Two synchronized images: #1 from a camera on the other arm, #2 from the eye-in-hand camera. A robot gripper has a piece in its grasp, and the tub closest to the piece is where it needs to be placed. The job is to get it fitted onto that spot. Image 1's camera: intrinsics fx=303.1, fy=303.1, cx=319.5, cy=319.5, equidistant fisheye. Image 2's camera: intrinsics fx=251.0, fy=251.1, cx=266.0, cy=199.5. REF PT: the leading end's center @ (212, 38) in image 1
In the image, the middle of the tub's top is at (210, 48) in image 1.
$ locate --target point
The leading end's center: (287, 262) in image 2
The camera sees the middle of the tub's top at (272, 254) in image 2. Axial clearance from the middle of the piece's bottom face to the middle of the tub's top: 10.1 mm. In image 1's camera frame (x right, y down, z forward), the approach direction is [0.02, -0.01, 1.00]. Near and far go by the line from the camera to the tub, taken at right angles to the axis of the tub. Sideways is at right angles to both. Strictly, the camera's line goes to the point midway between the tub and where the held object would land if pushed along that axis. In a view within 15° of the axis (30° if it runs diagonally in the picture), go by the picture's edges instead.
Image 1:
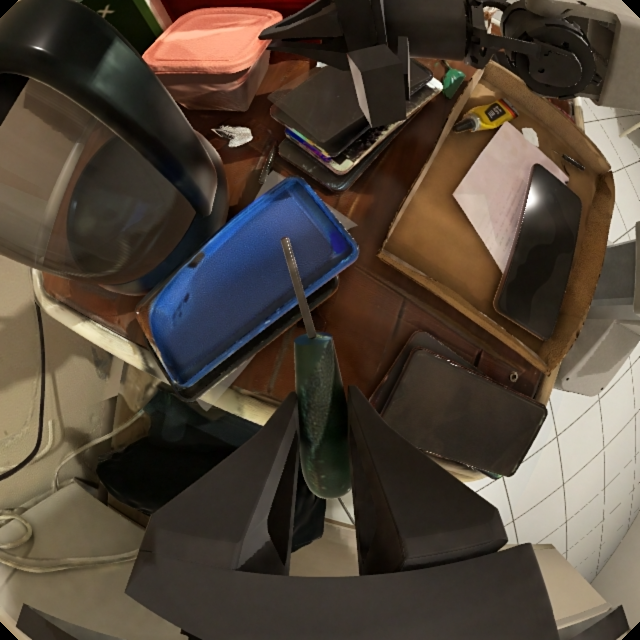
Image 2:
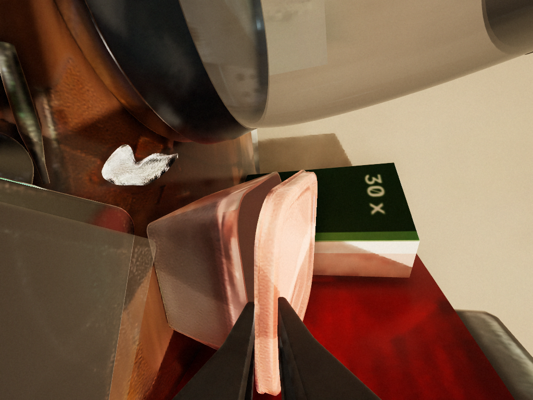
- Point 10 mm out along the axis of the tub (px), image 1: (206, 41)
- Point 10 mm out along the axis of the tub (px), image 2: (288, 254)
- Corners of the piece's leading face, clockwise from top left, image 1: (189, 14), (290, 17), (246, 76), (133, 75)
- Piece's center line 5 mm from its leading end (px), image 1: (211, 34)
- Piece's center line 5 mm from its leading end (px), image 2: (295, 263)
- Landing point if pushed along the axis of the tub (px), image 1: (215, 46)
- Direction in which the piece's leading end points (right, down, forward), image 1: [-0.08, 0.09, 0.99]

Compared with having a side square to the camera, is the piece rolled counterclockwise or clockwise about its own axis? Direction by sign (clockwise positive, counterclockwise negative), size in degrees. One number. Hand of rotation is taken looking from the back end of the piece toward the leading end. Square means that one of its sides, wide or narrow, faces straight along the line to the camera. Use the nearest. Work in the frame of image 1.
+32.3

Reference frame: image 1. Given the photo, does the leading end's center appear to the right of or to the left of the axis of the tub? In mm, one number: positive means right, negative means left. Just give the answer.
+5.5
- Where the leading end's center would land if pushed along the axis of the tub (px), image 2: (271, 262)

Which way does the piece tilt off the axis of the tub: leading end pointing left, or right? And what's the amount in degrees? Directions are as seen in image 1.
7.8 degrees left

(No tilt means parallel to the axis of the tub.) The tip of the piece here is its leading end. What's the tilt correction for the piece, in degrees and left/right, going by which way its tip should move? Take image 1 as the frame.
7.8° right
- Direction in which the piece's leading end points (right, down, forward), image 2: [-0.94, -0.09, 0.32]

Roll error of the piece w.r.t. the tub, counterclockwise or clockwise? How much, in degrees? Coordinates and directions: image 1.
0.5 degrees clockwise

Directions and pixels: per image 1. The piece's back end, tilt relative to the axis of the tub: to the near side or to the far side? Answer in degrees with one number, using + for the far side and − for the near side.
+2.9

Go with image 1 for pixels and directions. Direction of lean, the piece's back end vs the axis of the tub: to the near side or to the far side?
Far side
